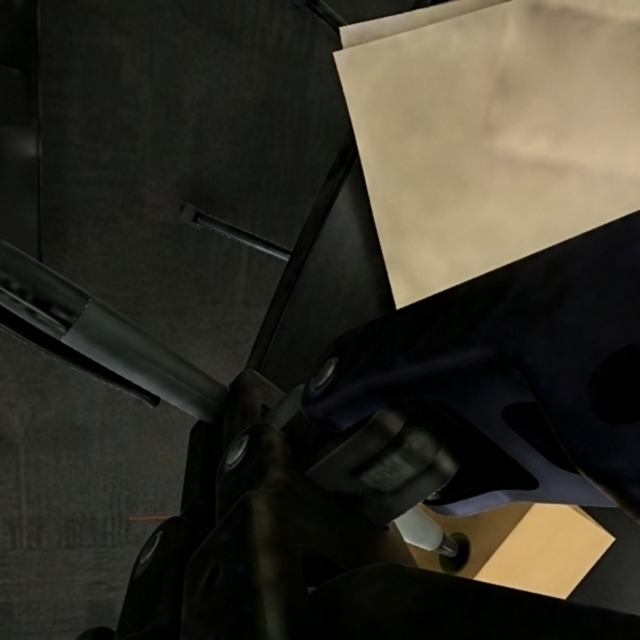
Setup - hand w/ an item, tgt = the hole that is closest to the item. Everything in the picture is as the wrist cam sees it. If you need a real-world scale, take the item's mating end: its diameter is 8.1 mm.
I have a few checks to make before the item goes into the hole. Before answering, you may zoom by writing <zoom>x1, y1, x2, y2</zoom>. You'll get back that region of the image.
<zoom>390, 500, 520, 630</zoom>
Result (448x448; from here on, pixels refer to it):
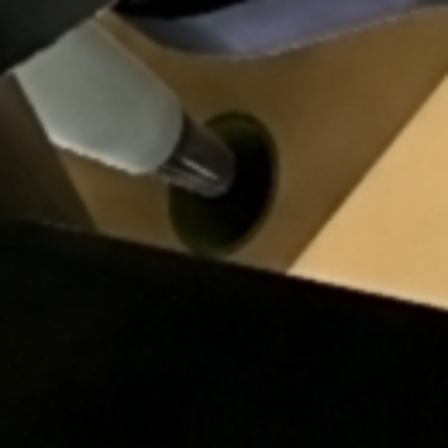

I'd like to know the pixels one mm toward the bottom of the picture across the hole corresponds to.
13.0

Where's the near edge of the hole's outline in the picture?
(264, 207)

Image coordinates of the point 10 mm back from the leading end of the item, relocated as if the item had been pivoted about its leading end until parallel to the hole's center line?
(129, 122)

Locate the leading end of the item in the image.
(217, 172)

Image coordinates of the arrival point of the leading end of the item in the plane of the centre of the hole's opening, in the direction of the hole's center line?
(239, 184)

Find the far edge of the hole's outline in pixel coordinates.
(182, 160)

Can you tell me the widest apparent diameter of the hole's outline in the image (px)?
131

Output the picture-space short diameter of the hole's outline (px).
93

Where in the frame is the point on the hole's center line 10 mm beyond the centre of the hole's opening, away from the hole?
(135, 134)

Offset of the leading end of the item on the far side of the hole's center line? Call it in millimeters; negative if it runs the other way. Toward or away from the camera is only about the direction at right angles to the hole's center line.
-1.7

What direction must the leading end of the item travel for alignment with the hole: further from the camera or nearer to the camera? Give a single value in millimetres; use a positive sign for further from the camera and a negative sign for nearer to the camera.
+1.7

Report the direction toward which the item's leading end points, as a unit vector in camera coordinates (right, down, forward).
[0.73, 0.56, 0.39]

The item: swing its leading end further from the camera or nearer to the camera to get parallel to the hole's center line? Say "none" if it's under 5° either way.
none

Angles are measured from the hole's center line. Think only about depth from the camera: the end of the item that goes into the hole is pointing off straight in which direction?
Away from the camera

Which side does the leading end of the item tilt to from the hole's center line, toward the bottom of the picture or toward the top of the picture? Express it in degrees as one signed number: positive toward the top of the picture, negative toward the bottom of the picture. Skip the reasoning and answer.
-1.6

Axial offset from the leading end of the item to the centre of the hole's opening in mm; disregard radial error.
2.5 mm

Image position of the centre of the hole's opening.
(222, 183)
